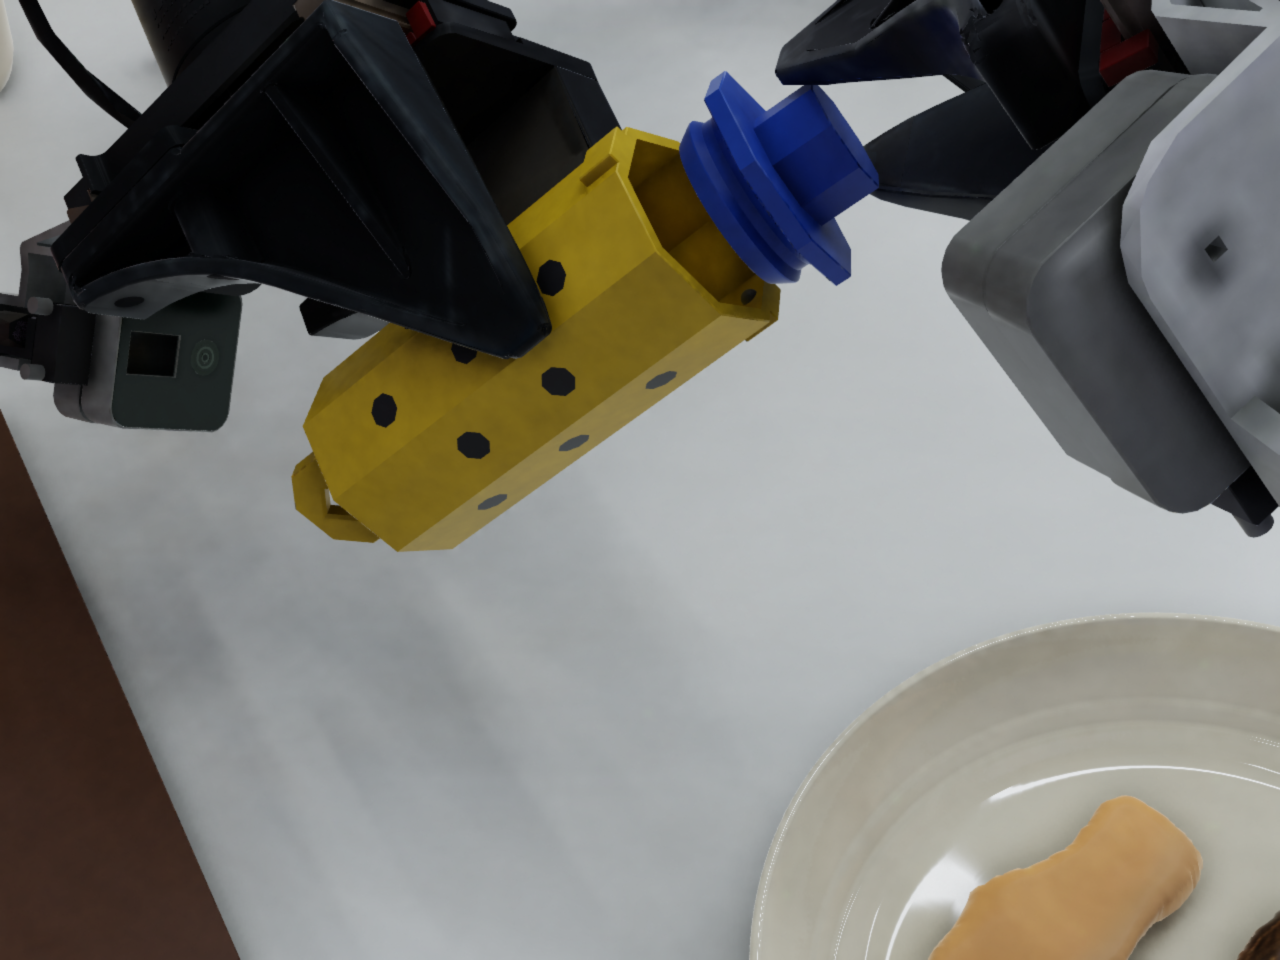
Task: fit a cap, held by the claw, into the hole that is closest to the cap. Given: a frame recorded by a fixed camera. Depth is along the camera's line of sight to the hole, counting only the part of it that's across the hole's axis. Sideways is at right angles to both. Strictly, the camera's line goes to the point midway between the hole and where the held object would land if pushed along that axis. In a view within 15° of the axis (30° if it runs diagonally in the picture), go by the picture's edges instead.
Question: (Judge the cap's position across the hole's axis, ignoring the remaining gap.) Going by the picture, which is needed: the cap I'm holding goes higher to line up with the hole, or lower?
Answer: higher
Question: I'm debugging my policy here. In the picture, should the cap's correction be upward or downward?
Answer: Upward
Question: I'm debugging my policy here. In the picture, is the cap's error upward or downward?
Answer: Downward
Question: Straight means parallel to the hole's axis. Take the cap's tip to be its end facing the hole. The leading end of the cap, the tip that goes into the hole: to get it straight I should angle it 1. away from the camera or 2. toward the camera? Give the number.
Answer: 1
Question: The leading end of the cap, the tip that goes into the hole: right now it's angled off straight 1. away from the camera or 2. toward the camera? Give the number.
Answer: 2
